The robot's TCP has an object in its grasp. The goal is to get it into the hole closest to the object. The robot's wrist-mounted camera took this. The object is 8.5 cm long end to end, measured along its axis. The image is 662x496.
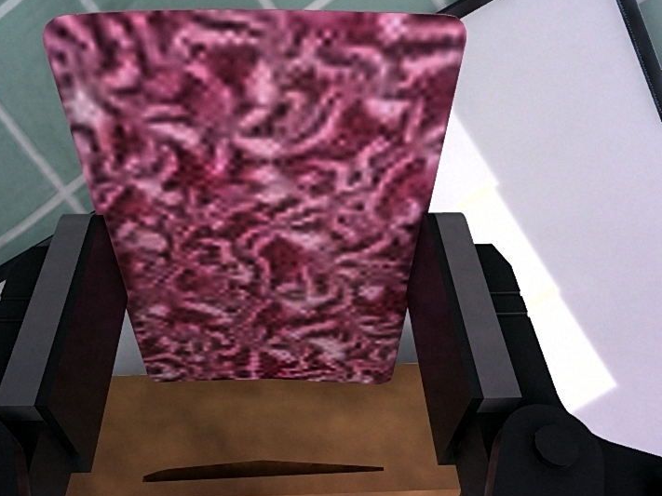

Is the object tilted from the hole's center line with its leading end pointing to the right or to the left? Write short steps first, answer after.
Leading end at (271, 381)
50 mm back along its center line: (265, 218)
If it were straight, that would be at (244, 220)
The difference has a component of 20.9 px to the right
At about 5.79 px/mm, that's 20.9 / 5.79 = 3.6 mm
Its tail end leans asin(3.6 / 50) = 4° that way, so its leading end points to the left
Answer: Left

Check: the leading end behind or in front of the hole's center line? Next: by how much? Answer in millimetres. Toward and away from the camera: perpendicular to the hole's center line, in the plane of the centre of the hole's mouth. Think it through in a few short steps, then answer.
Leading end at (271, 381), hole at (262, 468)
Gap along the axis ≈ 18.3 mm
Pushed straight in, it lands at (277, 420)
Its miss has a component of 42.7 px away from the viewer
Scale that way ≈ 3.69 px/mm
Offset = 42.7 / 3.69 = 11.6 mm
Answer: 11.6 mm behind
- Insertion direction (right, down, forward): [0.05, 0.70, 0.71]
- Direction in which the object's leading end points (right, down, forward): [-0.02, 0.71, 0.71]
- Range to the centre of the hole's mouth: 14.8 cm
